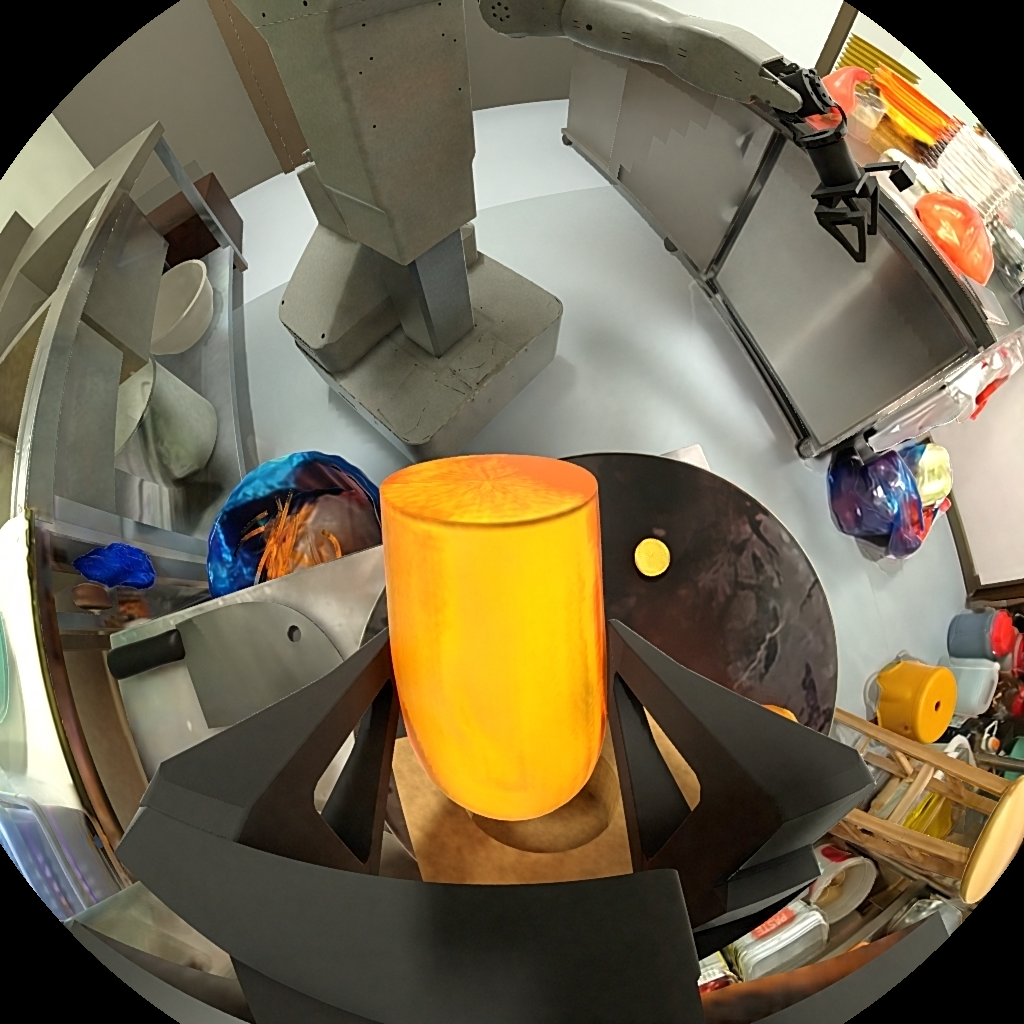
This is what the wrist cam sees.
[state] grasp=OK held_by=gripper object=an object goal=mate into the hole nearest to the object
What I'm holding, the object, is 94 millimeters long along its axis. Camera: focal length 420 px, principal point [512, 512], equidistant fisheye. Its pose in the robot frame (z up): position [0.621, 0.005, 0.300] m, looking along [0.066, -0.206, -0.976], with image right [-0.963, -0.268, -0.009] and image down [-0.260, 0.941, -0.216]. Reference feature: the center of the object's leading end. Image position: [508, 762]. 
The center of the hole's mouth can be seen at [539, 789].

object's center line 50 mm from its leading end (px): [498, 649]
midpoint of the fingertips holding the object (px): [501, 643]
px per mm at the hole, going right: 2.5
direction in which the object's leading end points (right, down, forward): [0.04, 0.93, 0.37]
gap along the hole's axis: 34 mm
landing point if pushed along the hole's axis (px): [512, 808]
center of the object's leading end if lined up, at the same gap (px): [539, 740]
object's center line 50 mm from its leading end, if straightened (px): [498, 649]

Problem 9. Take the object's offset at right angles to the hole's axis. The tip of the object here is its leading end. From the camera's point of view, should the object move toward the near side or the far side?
Toward the far side.

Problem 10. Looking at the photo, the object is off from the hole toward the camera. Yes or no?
Yes

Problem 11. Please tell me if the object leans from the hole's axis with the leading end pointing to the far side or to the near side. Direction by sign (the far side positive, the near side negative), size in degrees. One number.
0

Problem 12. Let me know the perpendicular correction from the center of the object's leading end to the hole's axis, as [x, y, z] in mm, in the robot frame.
[-8.7, -7.9, -7.2]

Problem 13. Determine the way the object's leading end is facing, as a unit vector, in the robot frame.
[-0.26, 0.79, -0.56]

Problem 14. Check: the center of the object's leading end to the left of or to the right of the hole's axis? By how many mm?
left, 11 mm

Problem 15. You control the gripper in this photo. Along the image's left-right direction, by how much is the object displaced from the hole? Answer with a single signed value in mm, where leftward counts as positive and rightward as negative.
+11 mm

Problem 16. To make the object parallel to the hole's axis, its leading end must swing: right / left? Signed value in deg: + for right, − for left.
0

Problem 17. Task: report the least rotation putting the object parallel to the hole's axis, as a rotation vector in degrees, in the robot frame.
[0, 0, 0]
